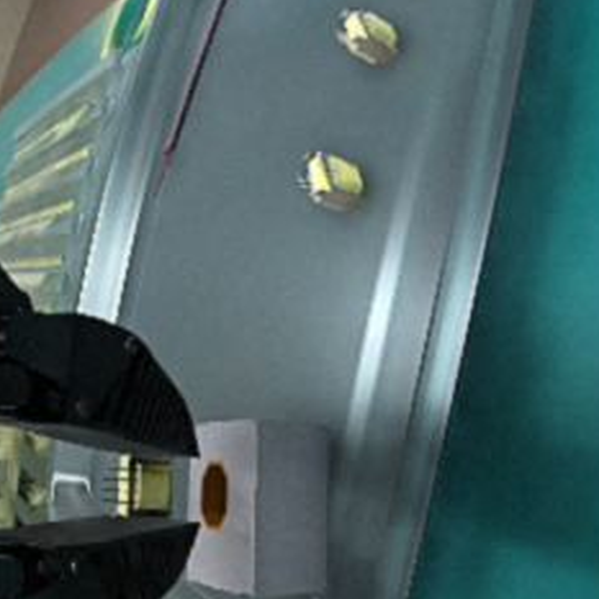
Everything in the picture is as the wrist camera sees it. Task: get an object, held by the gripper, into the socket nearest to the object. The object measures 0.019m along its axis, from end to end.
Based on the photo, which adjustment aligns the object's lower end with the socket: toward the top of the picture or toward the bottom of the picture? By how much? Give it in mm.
Down, 2 mm
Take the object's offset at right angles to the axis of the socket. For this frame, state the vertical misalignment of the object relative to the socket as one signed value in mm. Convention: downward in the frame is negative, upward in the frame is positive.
+2 mm
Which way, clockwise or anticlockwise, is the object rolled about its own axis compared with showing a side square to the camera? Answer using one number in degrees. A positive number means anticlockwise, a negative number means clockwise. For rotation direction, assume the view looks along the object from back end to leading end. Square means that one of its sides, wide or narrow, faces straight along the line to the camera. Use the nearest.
0
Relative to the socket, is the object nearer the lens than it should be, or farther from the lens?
Nearer
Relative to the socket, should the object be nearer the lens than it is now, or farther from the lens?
Farther
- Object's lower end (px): (167, 487)
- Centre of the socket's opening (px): (213, 495)
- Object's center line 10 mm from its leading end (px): (137, 486)
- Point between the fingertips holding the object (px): (156, 487)
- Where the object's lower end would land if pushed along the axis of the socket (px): (225, 490)
